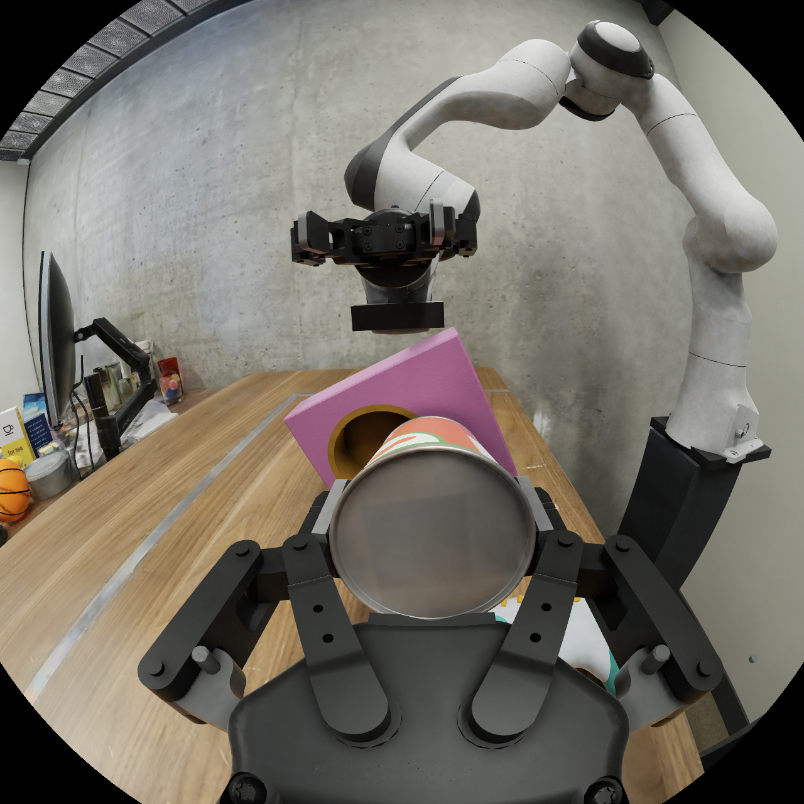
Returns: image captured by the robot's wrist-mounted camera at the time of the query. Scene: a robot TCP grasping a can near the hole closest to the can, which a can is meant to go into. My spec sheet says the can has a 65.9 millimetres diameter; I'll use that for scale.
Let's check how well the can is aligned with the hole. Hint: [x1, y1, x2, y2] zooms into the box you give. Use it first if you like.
[250, 370, 650, 770]
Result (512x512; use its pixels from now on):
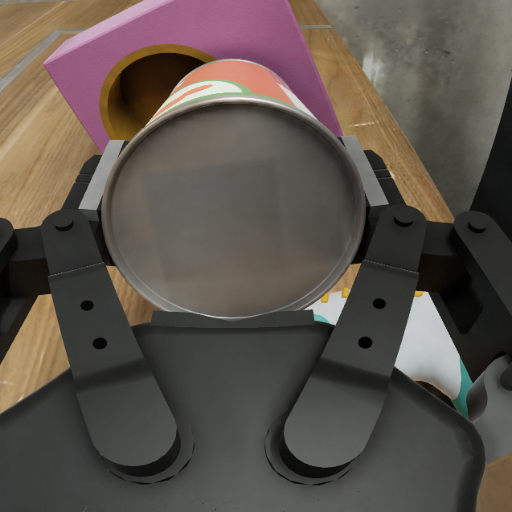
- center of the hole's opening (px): [171, 114]
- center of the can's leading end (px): [231, 128]
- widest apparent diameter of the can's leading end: 139 px
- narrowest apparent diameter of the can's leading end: 133 px
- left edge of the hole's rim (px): [107, 106]
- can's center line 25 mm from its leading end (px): [232, 142]
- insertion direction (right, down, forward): [0.07, -0.34, 0.94]
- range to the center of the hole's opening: 21.5 cm
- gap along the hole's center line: 14.4 mm
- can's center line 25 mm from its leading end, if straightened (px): [232, 158]
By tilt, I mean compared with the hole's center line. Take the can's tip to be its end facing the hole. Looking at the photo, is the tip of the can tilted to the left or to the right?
To the right.
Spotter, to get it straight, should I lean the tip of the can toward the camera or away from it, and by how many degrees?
Toward the camera, 17°
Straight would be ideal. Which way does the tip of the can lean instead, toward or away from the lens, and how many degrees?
Away from the lens, 17°
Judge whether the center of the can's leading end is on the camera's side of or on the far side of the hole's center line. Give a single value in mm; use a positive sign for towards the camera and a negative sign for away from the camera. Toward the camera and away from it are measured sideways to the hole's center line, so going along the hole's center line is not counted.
4.2
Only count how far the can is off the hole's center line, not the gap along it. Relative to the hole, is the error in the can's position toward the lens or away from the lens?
Toward the lens
